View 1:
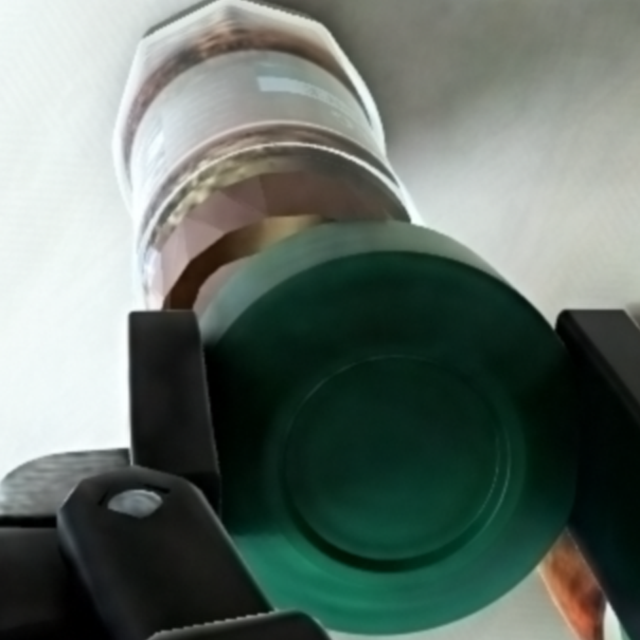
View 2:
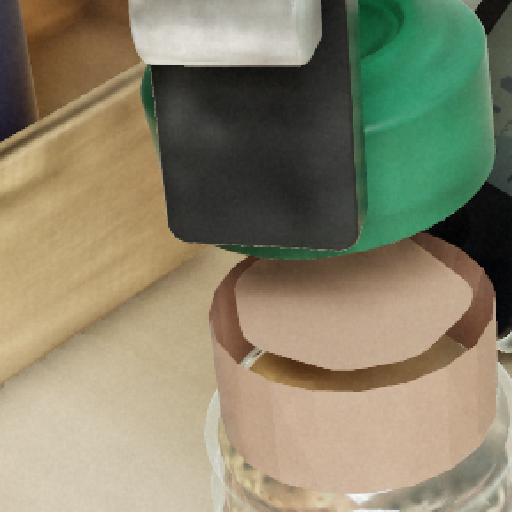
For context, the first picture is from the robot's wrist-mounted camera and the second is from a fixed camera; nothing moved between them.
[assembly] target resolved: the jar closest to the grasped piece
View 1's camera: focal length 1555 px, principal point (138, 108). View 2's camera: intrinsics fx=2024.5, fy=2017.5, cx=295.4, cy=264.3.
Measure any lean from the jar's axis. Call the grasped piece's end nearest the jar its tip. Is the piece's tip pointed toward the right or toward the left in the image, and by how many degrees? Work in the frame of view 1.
Toward the left, 2.2°
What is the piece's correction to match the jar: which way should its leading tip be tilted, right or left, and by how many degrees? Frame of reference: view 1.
Right, 2.2 degrees
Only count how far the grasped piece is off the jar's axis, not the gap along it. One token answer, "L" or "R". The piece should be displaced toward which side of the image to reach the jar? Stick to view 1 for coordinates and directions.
L
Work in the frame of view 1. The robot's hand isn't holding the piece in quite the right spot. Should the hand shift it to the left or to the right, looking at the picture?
It should shift it to the left.
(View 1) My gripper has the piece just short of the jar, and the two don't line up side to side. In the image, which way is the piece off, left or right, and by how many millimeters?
Right, 5.9 mm
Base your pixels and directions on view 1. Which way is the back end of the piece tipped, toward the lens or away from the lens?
Toward the lens
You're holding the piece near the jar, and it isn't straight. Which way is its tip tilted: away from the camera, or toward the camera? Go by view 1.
away
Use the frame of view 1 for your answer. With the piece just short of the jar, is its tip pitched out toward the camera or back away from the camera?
Back away from the camera
